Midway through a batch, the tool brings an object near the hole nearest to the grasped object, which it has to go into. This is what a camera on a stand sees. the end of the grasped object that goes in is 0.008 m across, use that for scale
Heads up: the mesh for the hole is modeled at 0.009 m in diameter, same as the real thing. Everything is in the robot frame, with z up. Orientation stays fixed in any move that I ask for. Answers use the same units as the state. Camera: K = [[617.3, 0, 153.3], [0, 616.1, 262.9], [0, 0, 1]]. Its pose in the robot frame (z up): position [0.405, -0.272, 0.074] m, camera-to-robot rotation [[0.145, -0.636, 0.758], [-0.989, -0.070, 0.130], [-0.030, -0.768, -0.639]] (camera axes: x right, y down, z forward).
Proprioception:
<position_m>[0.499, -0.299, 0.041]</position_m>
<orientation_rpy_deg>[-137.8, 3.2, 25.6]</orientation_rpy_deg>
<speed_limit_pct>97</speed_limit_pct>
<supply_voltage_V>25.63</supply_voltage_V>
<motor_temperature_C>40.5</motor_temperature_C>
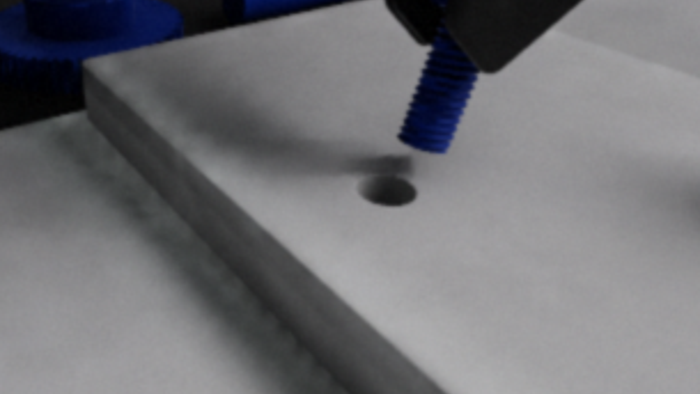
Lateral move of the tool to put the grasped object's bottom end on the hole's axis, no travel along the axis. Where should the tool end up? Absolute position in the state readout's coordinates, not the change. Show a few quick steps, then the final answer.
Now at [0.499, -0.299, 0.041]
Move by [-0.007, 0.006, 0.000]
x: 0.499 - 0.007 = 0.492
y: -0.299 + 0.006 = -0.293
z: 0.041 + 0.000 = 0.041
Answer: [0.492, -0.293, 0.041]
